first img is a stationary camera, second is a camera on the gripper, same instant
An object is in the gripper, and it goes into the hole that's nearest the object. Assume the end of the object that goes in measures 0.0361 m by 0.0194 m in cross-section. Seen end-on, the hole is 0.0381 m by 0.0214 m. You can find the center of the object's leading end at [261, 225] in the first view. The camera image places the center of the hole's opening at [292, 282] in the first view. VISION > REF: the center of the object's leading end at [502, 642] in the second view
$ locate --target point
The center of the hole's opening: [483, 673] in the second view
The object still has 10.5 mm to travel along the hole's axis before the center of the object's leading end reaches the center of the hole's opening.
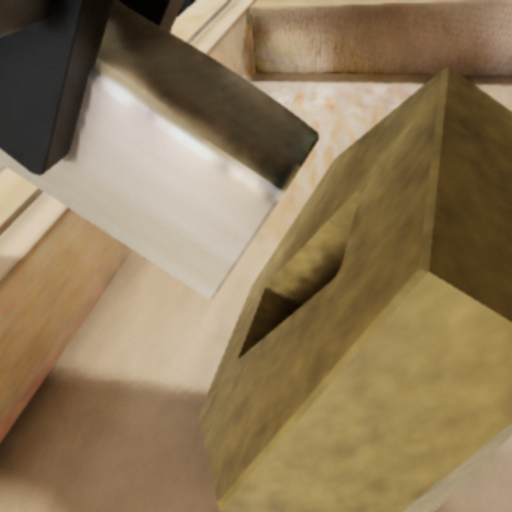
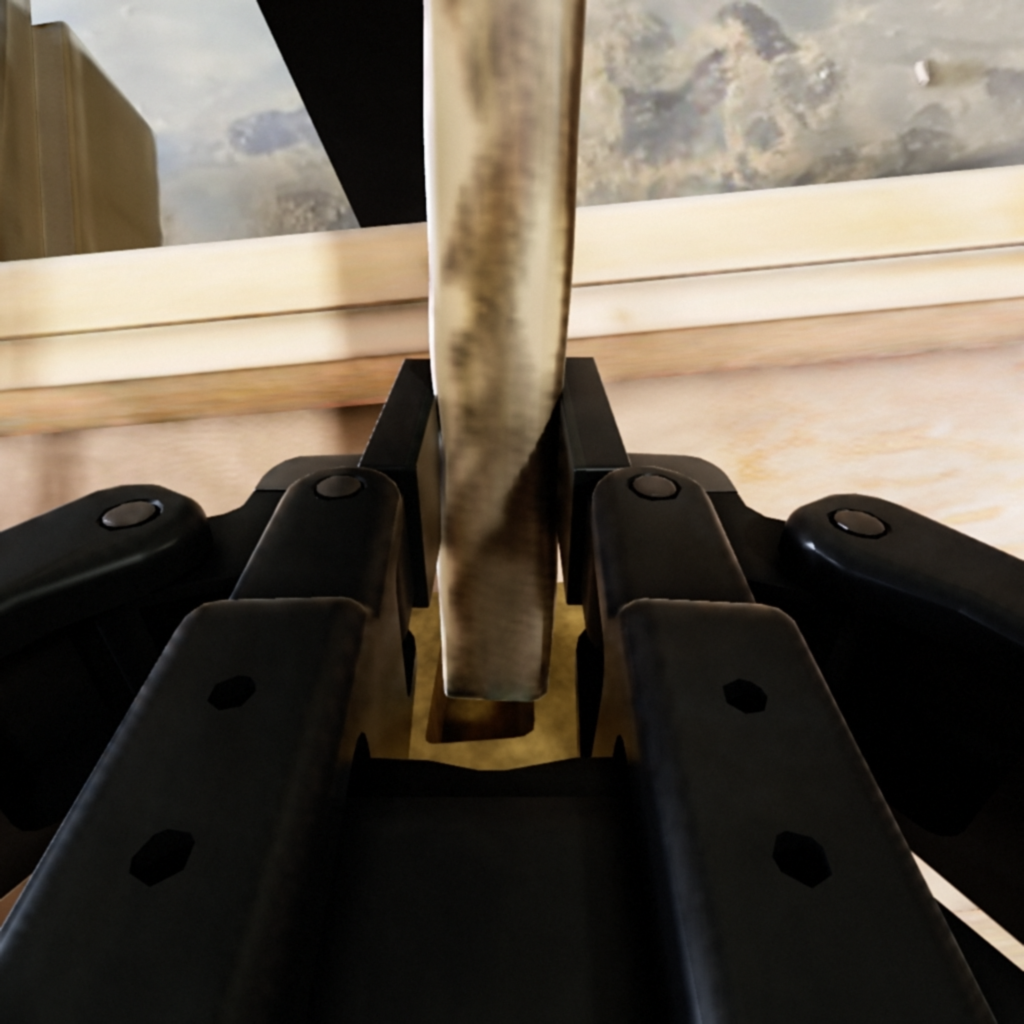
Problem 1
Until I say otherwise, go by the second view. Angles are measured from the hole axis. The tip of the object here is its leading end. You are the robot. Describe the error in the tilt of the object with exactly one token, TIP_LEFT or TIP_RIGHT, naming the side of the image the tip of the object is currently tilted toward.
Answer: TIP_LEFT
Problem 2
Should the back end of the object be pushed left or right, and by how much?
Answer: Left, 6.6°
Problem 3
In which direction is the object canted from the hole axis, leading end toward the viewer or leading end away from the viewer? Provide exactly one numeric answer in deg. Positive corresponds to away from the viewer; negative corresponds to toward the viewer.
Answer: -0.9
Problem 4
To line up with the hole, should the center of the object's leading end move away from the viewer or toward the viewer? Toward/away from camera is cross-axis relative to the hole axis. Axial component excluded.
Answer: away
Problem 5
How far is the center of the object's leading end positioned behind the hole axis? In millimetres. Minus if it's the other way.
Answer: -4.3
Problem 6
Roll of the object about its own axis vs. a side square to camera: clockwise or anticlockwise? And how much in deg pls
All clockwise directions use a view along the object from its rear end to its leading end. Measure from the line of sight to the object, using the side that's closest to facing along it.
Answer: 3.3° clockwise
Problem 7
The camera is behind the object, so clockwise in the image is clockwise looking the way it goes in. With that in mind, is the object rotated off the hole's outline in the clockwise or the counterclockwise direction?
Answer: It's rotated off in the clockwise direction.
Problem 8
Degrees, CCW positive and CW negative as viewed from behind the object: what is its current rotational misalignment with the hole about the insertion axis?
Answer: -2.8°
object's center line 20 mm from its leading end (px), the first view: [171, 164]
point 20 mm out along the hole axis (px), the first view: [200, 229]
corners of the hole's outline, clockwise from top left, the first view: [363, 182], [338, 275], [237, 359], [266, 285]
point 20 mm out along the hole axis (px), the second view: [472, 594]
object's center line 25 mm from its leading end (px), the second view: [504, 529]
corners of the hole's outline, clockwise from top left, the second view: [444, 625], [531, 619], [536, 736], [422, 744]
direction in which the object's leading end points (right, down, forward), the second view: [-0.02, 0.92, 0.38]
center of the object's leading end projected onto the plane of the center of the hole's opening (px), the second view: [507, 683]
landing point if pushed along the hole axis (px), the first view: [308, 252]
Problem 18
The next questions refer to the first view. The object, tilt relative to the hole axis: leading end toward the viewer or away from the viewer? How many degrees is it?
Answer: 5.6° toward
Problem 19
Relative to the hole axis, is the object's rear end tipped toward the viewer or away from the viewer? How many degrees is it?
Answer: 5.6° away
